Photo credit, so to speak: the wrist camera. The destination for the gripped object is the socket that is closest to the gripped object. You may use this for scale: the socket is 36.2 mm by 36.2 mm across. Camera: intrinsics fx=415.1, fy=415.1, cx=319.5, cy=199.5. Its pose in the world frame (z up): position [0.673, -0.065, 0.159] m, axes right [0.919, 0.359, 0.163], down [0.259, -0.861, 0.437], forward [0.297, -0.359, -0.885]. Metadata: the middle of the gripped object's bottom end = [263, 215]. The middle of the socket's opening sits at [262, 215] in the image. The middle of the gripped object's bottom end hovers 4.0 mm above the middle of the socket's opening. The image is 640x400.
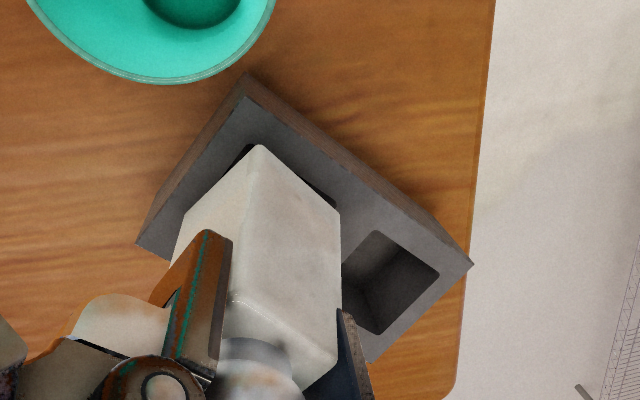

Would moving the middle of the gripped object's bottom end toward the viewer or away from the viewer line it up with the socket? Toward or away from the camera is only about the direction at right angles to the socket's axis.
away

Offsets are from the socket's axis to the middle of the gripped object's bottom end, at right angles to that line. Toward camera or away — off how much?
2.3 mm toward the camera.

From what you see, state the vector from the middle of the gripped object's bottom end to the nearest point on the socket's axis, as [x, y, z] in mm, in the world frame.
[0.6, -2.3, 0.0]

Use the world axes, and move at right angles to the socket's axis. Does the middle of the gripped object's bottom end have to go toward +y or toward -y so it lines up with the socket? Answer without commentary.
-y

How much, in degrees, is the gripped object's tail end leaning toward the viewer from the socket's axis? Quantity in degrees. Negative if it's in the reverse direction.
-4

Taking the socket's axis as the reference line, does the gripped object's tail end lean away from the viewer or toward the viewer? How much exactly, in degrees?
away, 4°

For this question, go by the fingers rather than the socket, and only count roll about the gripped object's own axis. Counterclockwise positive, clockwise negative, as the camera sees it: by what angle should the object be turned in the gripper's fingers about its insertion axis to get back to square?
6°

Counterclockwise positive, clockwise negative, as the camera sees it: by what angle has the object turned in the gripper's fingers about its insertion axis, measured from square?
-6°

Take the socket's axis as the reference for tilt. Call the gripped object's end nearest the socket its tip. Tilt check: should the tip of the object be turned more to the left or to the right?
left

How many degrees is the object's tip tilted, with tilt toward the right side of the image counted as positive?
7°

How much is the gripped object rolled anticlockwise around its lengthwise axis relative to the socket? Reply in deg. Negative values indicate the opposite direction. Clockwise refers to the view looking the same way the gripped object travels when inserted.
-6

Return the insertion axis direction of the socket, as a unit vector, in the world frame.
[0.00, 0.00, -1.00]

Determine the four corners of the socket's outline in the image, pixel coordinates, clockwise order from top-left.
[249, 140], [339, 203], [273, 279], [182, 228]

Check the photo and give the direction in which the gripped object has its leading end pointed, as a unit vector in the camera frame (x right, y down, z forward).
[-0.05, -0.50, 0.87]

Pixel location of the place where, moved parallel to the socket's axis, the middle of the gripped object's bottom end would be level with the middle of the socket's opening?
[262, 209]
